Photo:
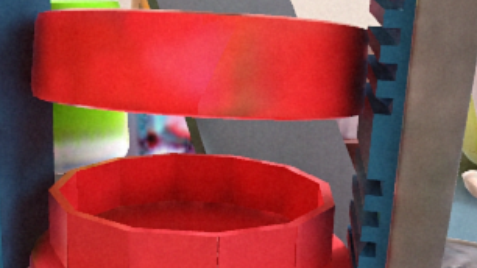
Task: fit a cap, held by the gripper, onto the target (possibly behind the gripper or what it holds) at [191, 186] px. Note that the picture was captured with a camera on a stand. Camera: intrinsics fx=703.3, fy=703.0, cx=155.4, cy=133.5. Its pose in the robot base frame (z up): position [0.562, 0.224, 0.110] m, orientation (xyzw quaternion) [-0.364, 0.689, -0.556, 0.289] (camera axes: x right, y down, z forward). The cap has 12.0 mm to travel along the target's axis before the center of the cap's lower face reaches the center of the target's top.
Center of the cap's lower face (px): (195, 104)
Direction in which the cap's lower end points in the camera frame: [-0.05, 0.99, 0.11]
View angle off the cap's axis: 86 deg
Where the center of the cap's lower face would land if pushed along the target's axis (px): (194, 183)
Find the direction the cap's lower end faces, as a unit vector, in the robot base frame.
[-0.06, 0.10, -0.99]
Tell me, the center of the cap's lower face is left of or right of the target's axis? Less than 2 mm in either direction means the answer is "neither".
neither
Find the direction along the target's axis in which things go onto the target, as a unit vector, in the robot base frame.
[0.00, 0.00, -1.00]
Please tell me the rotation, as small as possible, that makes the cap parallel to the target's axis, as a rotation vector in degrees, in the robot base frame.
[-5, -3, 0]
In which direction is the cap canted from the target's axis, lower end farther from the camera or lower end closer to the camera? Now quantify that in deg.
Closer, 6 deg
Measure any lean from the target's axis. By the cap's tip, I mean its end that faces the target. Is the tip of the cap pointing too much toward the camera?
Yes
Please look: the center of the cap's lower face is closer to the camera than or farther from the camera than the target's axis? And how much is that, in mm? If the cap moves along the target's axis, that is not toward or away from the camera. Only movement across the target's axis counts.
Farther, 1.6 mm
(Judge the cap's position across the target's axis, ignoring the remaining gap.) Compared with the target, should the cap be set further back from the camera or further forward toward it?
Further forward
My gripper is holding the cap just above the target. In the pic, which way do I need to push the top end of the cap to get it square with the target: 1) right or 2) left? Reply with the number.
2
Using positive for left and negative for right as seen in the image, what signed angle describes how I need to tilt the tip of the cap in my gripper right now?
-2°
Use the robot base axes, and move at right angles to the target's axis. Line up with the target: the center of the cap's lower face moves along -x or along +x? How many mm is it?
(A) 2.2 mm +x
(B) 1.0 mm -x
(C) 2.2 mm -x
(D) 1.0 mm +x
B
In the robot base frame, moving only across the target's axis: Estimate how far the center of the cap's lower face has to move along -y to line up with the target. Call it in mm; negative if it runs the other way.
-1.3
